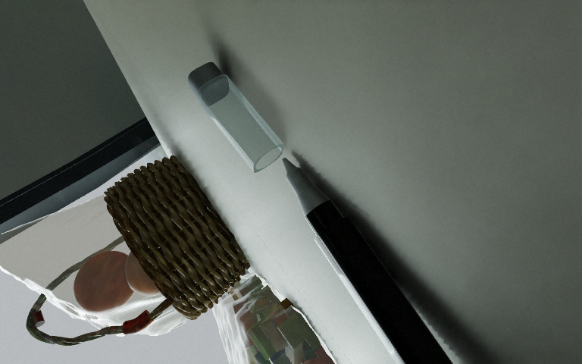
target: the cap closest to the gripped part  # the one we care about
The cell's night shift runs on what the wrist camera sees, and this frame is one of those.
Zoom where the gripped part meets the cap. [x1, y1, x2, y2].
[250, 120, 380, 250]
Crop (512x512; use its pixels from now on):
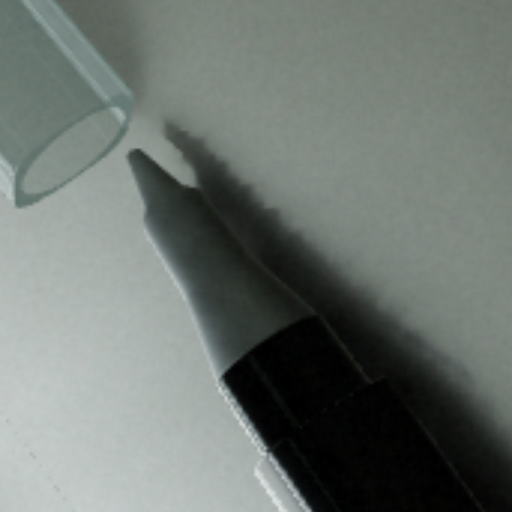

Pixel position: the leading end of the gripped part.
(130, 149)

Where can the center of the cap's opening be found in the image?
(73, 151)

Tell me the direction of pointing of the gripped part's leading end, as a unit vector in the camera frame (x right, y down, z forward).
[-0.54, -0.80, 0.27]

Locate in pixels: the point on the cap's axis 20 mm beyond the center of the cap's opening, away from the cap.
(254, 373)

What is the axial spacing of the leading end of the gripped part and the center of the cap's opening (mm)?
1.9

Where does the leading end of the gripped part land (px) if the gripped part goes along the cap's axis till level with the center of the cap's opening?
(114, 130)

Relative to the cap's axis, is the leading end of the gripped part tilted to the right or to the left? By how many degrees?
5° right

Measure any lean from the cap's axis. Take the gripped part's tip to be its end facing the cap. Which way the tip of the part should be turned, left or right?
It should be turned to the left.

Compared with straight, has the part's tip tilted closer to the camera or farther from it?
Farther from the camera.

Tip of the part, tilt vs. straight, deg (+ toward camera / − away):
-2°

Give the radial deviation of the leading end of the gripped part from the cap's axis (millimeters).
3.8
